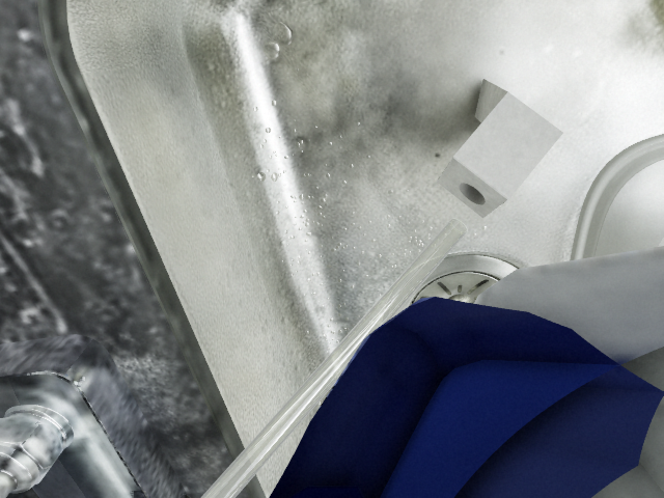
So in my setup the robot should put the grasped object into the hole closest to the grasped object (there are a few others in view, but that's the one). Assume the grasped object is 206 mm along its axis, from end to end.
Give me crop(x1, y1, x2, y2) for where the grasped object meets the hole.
crop(390, 160, 520, 290)
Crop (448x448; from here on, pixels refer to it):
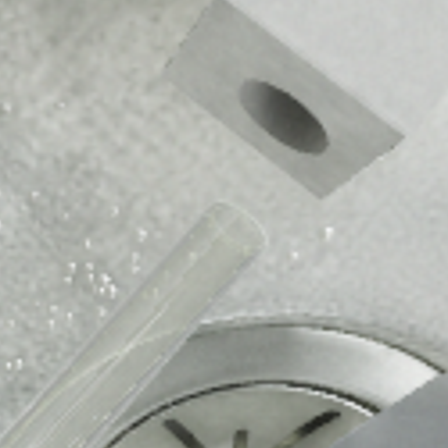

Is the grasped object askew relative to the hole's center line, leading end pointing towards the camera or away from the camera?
away

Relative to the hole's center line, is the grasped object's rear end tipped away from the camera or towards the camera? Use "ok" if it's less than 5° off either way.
towards
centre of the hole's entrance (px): [282, 117]
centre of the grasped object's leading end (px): [238, 225]
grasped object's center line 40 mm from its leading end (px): [59, 425]
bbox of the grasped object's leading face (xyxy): [208, 199, 269, 252]
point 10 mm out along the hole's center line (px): [239, 168]
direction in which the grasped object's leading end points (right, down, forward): [0.67, -0.69, 0.26]
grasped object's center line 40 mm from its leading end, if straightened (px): [60, 439]
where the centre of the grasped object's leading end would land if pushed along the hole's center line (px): [310, 139]
